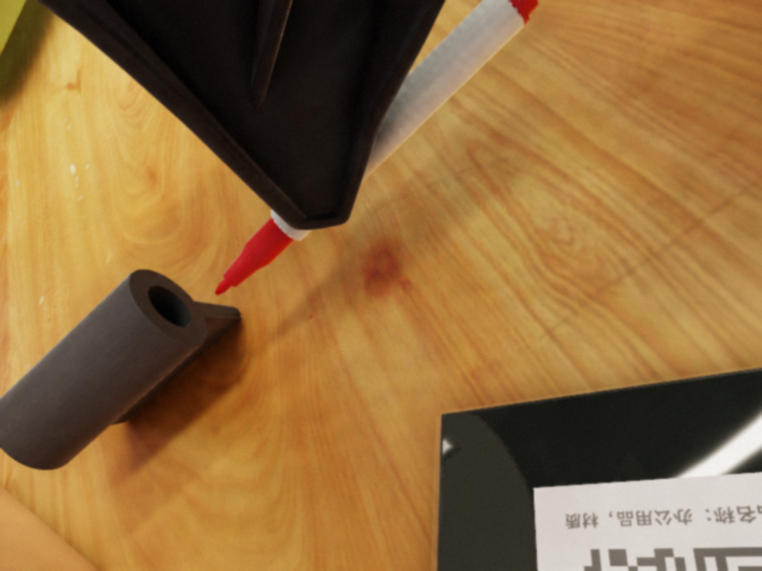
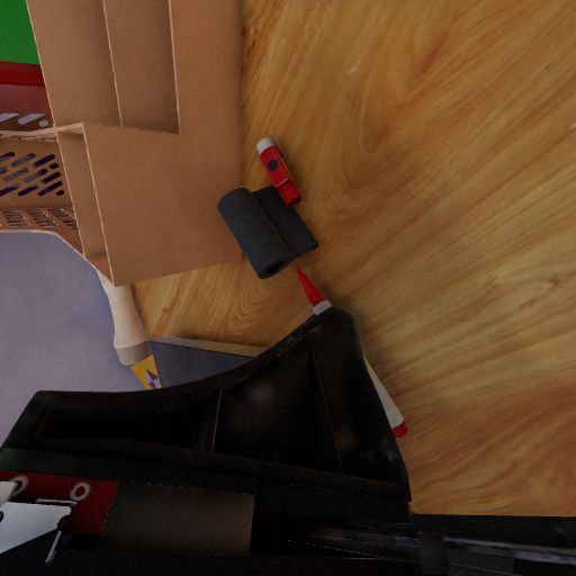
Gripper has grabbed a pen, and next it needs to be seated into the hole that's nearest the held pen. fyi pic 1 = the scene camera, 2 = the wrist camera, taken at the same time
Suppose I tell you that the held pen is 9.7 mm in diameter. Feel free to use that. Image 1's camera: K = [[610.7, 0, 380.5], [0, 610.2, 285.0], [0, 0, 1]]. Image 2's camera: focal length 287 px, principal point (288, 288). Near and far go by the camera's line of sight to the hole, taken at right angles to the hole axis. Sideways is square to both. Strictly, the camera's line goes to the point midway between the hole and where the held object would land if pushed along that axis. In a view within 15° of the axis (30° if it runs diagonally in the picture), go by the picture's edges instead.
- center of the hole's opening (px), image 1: (170, 306)
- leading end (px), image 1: (216, 293)
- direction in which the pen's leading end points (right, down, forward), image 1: [-0.72, 0.65, 0.22]
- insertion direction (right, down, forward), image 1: [-0.75, 0.63, 0.20]
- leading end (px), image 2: (297, 268)
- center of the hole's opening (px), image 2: (275, 267)
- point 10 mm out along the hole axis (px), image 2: (285, 282)
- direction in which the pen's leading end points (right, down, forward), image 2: [-0.50, -0.82, 0.27]
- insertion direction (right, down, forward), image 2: [-0.52, -0.82, 0.24]
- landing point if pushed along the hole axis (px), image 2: (291, 259)
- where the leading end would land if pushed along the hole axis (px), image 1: (199, 309)
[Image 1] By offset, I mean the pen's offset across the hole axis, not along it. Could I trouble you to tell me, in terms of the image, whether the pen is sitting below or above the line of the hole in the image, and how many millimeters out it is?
Below, 5.1 mm
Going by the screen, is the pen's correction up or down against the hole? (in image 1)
The correction is up on the screen.
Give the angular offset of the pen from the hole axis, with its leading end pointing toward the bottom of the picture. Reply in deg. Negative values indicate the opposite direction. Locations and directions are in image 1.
+1.9
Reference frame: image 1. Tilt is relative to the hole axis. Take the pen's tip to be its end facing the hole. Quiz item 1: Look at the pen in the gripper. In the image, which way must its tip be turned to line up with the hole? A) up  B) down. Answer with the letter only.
A
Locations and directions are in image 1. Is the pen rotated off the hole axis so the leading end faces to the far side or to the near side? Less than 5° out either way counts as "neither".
neither
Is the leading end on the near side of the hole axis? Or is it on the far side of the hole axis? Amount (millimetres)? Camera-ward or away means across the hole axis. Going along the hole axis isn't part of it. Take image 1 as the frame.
far side, 9.1 mm
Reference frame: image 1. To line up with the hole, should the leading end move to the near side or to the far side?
near side
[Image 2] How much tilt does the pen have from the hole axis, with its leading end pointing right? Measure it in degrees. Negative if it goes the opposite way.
+0.9
